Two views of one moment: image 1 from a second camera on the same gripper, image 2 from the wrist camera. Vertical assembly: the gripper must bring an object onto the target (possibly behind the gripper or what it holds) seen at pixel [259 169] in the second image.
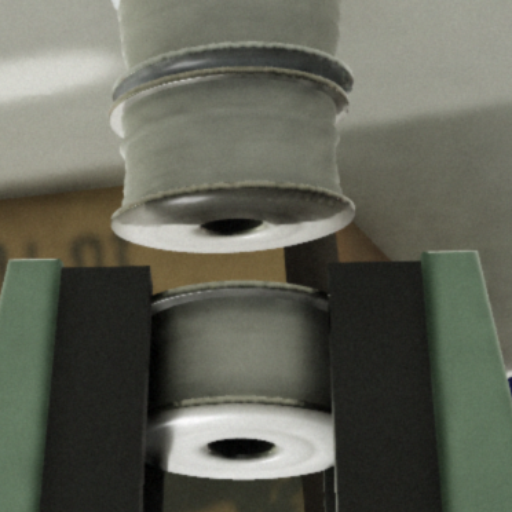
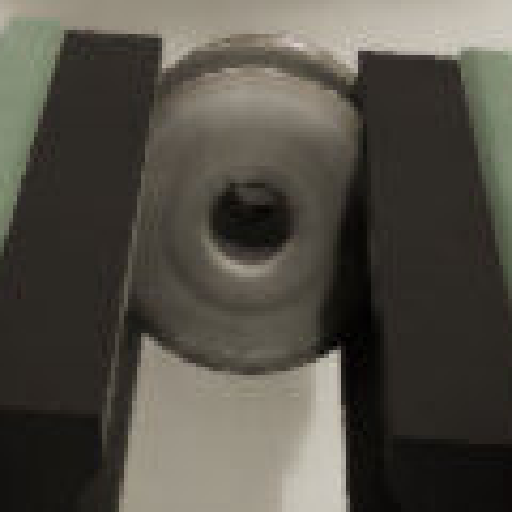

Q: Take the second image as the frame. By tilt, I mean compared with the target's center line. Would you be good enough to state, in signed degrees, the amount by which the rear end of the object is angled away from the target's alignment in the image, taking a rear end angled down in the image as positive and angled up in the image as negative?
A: +12°
